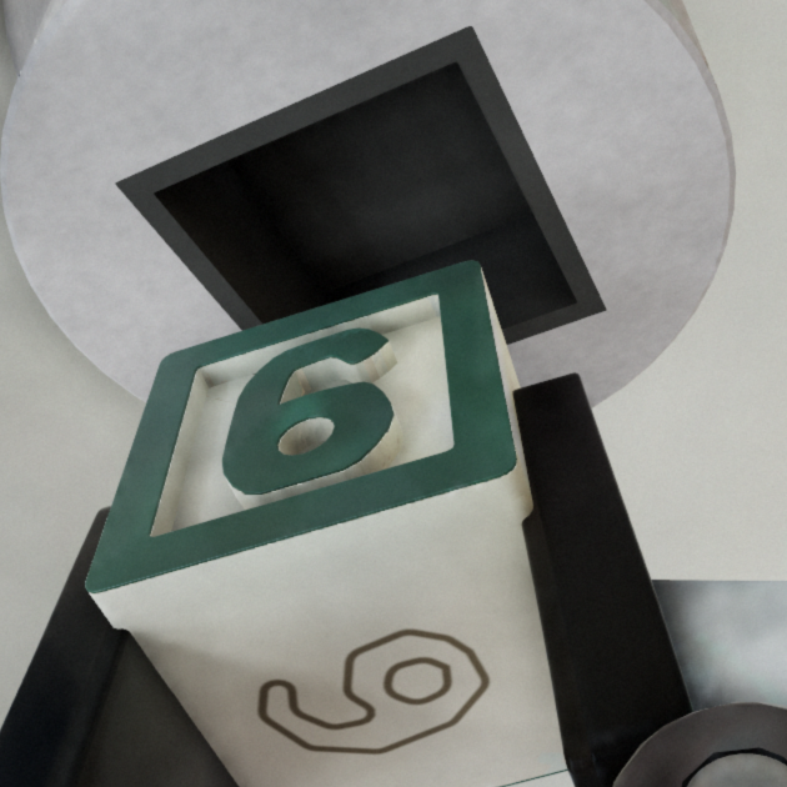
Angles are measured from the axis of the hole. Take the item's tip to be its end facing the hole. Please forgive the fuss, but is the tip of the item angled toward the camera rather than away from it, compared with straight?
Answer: No

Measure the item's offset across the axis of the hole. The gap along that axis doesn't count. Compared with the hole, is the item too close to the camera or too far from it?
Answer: Too far

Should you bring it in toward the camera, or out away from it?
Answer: In toward the camera

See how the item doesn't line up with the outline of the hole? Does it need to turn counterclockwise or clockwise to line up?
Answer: counterclockwise

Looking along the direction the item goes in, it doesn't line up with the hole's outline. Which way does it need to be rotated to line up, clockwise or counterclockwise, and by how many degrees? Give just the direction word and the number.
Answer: counterclockwise 8.1
